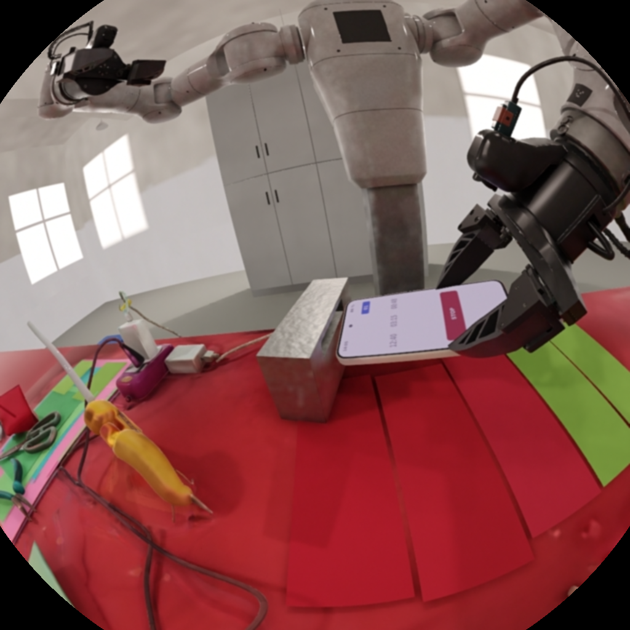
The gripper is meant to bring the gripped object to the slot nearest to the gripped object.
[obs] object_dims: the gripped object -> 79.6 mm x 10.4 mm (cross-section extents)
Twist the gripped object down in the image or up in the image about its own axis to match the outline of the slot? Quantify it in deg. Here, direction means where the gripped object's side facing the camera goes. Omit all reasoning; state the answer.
Up, 16°
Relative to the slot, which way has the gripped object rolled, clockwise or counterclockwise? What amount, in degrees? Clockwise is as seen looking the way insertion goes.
Counterclockwise, 16°
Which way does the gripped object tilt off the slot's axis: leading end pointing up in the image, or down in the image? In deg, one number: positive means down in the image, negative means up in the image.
+5
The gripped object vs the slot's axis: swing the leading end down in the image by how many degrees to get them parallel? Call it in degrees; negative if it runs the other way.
-5
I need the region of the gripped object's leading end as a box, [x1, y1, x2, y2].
[334, 303, 348, 361]
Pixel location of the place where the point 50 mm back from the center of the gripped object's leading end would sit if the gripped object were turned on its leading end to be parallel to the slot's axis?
(392, 330)
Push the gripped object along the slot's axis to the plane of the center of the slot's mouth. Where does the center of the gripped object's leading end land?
(337, 330)
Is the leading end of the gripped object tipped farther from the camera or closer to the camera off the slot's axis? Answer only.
Farther
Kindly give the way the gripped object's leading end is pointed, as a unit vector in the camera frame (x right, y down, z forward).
[-0.90, 0.12, 0.42]
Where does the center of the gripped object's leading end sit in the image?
(341, 330)
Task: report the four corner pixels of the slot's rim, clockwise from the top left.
(341, 297), (343, 310), (323, 358), (320, 343)
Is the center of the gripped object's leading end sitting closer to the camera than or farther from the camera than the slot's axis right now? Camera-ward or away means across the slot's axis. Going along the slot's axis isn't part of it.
Farther
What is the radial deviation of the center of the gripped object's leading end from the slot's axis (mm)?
15.8 mm
